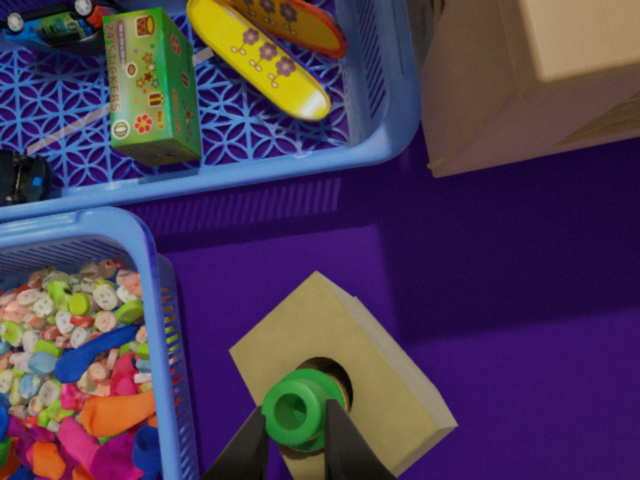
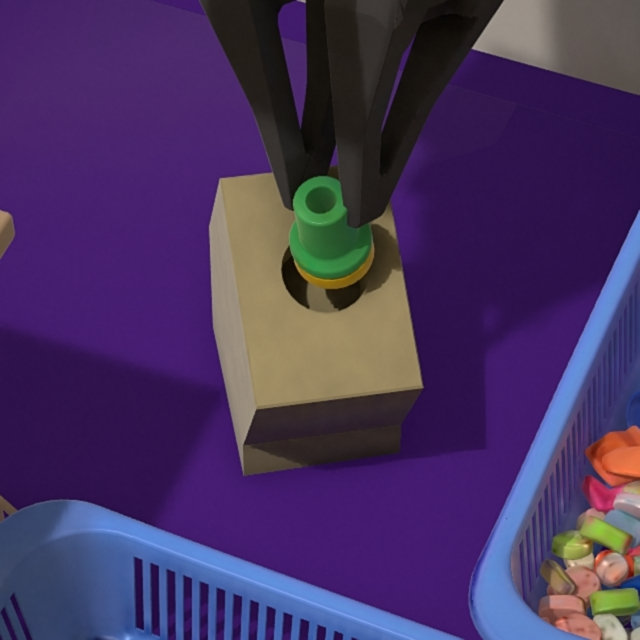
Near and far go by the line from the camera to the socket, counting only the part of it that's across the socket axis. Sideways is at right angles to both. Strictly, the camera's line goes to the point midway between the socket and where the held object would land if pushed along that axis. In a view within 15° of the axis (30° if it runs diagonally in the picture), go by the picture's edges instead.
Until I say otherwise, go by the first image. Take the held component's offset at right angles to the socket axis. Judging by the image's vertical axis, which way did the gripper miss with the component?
Down

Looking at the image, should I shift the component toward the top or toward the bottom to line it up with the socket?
Shift it toward the top of the image.

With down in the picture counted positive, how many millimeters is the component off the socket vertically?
4.0 mm

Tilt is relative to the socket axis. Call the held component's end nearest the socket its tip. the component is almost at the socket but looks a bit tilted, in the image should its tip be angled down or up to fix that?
its tip should be angled down.

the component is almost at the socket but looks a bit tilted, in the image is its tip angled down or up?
its tip is angled up.

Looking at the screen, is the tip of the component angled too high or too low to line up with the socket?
Too high

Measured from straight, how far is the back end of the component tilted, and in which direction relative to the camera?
16°, toward the camera

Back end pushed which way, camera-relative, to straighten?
Away from the camera.
